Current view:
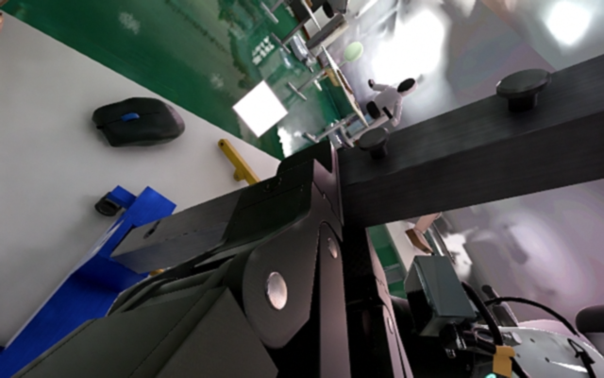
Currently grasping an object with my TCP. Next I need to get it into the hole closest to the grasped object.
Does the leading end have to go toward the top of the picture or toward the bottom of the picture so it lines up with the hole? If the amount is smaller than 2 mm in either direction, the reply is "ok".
up
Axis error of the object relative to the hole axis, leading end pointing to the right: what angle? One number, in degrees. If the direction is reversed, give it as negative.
-8
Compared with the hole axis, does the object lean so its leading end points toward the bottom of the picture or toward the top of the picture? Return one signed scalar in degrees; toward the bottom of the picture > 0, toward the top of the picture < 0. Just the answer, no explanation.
-7
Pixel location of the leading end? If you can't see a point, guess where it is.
[135, 251]
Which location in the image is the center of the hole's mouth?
[137, 245]
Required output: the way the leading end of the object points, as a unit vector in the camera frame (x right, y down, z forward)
[-0.85, 0.27, 0.44]
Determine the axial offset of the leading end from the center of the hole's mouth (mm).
13.0 mm
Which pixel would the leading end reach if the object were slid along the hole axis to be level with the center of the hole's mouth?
[126, 258]
